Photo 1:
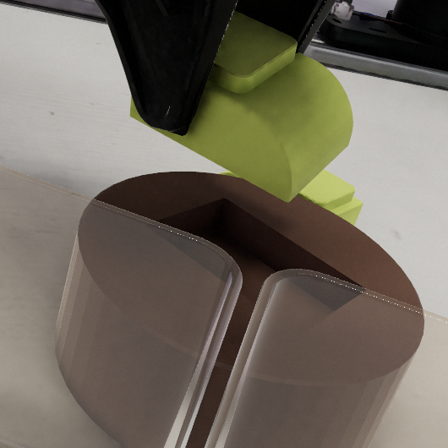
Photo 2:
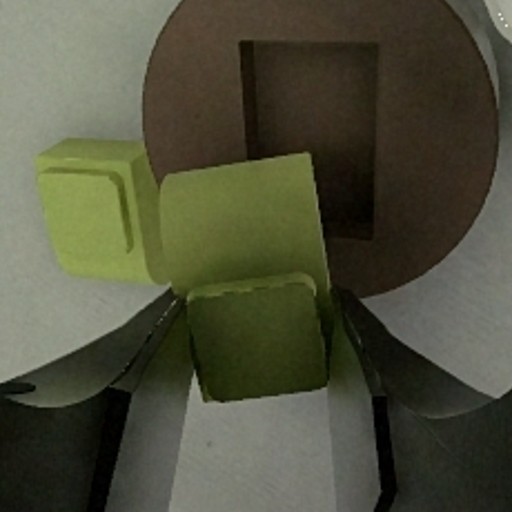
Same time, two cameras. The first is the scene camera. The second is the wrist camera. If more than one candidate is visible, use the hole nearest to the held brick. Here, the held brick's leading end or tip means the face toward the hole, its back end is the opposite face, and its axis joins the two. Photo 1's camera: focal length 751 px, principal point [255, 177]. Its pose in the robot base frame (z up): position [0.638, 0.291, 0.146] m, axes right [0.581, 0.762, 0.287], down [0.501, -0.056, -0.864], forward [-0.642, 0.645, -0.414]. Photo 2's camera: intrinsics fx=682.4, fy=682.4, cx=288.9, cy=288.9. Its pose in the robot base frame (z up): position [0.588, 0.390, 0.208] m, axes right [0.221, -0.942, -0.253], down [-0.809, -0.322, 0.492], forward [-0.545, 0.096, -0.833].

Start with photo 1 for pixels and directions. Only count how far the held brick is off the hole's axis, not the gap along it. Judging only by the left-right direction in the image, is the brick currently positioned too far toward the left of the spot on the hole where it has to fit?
Yes
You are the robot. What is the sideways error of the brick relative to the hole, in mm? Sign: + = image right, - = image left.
-14 mm
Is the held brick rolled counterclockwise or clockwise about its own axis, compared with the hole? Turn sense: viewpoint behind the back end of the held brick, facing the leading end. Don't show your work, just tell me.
counterclockwise
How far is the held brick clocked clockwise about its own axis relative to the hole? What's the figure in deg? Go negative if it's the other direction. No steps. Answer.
-7.7
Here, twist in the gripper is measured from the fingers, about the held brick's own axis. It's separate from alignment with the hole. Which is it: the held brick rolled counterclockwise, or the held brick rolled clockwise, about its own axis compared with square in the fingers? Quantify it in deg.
counterclockwise, 11.8 deg
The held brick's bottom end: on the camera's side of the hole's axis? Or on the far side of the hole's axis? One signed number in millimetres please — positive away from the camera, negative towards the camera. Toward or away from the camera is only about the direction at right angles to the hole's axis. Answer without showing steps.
16
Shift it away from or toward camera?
Toward
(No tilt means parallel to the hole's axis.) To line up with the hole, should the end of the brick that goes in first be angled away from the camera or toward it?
toward
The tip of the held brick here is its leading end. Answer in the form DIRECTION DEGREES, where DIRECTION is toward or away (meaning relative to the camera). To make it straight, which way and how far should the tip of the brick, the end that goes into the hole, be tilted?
toward 13.9
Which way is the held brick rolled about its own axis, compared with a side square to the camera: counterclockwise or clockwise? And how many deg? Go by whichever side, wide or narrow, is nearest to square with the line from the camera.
clockwise, 27.2 deg
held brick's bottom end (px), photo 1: [240, 131]
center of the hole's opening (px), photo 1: [256, 257]
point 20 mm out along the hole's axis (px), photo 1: [280, 189]
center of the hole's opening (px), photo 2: [309, 145]
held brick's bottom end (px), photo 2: [257, 262]
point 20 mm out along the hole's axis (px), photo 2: [288, 174]
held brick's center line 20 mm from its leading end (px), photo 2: [252, 303]
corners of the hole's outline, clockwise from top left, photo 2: [238, 40], [378, 42], [372, 240], [251, 230]
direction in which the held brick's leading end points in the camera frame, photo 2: [0.01, -0.46, 0.89]
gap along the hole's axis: 25 mm
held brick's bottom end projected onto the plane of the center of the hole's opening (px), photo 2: [284, 219]
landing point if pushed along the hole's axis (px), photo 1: [215, 212]
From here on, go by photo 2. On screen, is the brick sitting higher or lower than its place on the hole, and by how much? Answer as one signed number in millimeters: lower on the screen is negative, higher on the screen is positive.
-20 mm
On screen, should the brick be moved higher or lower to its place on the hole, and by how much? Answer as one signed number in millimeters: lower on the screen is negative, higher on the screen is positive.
+20 mm
